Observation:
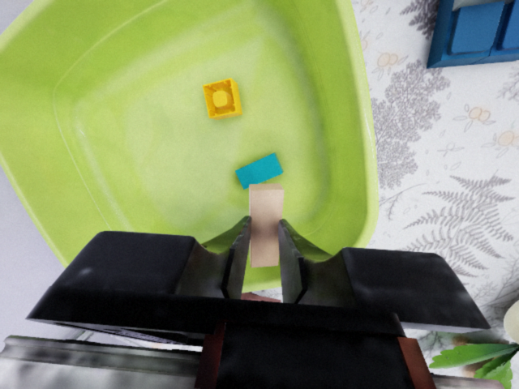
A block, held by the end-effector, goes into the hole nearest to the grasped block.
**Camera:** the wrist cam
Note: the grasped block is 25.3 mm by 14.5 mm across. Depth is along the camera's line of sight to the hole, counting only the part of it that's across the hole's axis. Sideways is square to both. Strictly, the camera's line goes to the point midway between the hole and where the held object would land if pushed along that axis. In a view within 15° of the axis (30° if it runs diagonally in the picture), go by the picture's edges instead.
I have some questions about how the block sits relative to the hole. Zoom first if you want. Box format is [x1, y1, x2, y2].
[190, 170, 370, 350]
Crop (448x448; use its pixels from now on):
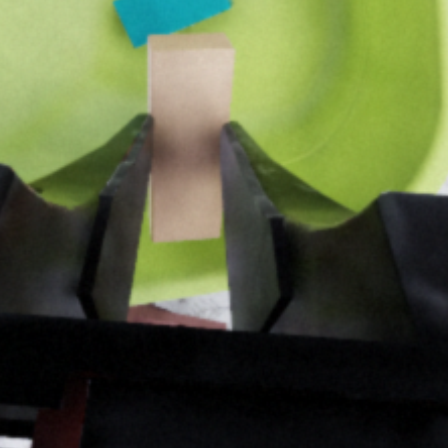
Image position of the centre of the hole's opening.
(159, 339)
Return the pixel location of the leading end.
(183, 226)
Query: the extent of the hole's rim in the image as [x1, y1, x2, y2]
[127, 315, 188, 363]
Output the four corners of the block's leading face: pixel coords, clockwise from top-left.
(148, 215), (213, 210), (220, 239), (151, 244)
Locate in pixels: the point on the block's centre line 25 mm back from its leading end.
(185, 172)
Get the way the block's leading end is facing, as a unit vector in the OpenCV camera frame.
[-0.02, 0.91, 0.41]
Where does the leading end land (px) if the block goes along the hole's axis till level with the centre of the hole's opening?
(143, 326)
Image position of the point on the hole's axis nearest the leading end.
(203, 240)
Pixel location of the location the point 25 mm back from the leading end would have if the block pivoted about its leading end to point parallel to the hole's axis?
(200, 183)
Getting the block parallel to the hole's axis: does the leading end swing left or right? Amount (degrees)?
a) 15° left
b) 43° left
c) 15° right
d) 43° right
a
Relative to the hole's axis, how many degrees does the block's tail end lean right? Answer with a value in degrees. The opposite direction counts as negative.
-15
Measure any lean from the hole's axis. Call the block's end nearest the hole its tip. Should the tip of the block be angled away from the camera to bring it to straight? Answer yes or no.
yes
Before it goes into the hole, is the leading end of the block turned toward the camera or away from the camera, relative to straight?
toward
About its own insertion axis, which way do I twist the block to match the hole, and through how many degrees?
Clockwise, through 9 degrees.
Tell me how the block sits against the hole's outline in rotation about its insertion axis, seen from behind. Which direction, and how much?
Counterclockwise, 9 degrees
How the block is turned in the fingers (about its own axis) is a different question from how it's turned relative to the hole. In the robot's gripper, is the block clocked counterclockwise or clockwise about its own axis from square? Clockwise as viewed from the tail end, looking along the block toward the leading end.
counterclockwise
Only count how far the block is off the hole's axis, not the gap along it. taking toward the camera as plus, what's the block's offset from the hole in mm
-1.6 mm
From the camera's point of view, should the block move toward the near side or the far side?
Toward the near side.
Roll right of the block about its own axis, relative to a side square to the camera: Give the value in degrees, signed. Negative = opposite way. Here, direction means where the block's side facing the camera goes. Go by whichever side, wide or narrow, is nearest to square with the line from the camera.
9
